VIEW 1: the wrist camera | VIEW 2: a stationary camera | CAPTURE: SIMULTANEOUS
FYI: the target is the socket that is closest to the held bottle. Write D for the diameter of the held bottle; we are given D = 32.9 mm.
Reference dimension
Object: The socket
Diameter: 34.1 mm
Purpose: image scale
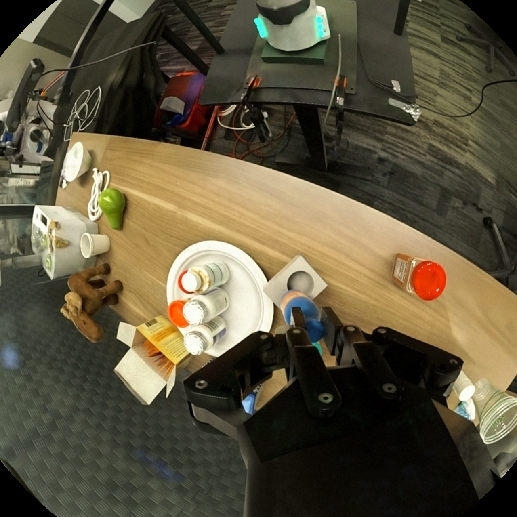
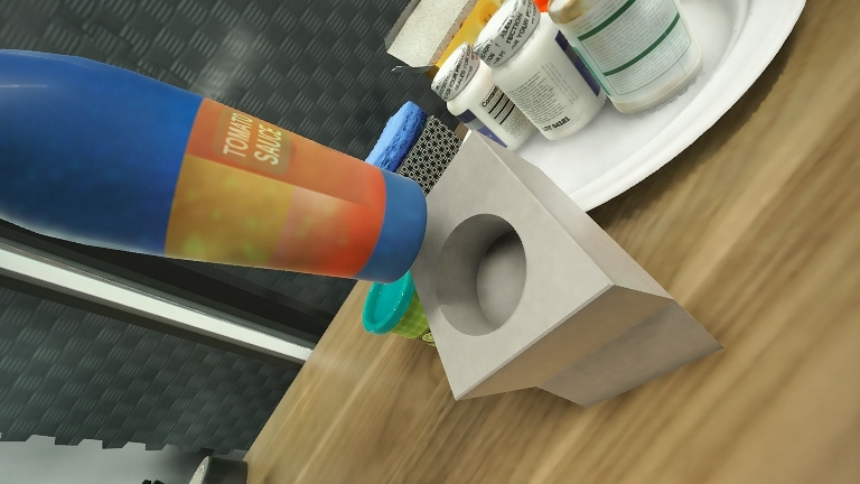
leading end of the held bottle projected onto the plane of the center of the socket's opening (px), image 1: (292, 300)
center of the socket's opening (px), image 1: (300, 284)
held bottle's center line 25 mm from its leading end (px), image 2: (315, 210)
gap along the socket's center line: 14.8 mm
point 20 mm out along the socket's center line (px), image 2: (415, 262)
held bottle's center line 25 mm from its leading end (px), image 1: (297, 307)
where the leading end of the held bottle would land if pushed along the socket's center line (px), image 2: (434, 240)
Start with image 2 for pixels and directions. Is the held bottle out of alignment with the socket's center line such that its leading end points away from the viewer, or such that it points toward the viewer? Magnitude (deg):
1° away
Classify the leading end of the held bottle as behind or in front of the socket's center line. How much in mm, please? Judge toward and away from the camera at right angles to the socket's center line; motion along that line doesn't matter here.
21.2 mm behind
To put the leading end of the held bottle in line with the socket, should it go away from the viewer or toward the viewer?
toward
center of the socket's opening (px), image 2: (473, 272)
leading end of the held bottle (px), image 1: (294, 303)
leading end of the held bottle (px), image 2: (397, 231)
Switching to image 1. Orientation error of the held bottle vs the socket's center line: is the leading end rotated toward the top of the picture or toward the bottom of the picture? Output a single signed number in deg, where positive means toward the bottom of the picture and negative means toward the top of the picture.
1
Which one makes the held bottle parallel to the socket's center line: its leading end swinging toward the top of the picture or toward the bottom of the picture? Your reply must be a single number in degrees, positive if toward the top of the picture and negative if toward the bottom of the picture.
1
